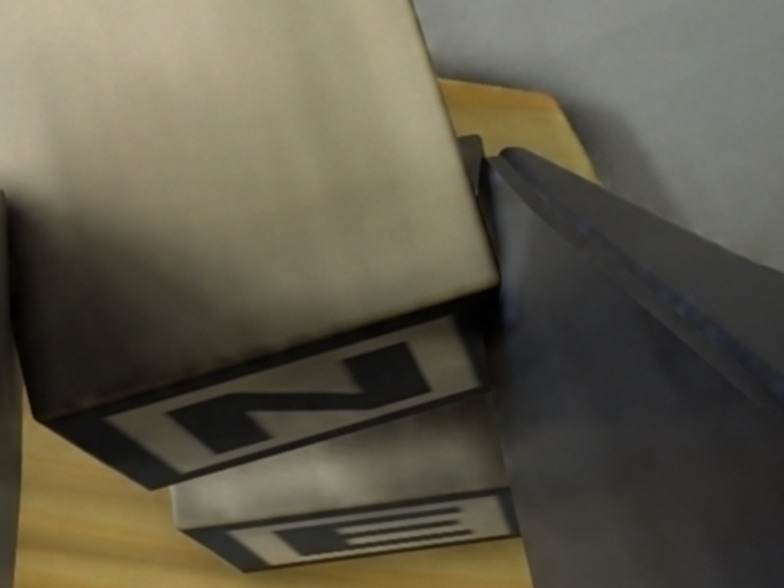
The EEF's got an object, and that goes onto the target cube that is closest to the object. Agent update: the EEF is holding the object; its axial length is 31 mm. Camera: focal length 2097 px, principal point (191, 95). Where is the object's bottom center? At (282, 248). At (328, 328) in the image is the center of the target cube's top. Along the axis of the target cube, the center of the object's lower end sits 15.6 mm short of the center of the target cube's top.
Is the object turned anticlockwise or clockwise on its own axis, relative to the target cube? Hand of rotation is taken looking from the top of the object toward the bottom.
Anticlockwise
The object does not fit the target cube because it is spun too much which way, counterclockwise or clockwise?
counterclockwise
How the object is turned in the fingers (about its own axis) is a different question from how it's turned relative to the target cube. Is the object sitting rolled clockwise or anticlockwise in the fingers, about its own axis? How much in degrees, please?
11° anticlockwise
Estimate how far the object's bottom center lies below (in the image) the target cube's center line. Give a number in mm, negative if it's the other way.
-3
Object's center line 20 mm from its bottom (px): (237, 173)
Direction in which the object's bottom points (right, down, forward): [0.19, 0.32, 0.93]
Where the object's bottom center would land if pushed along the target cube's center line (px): (312, 296)
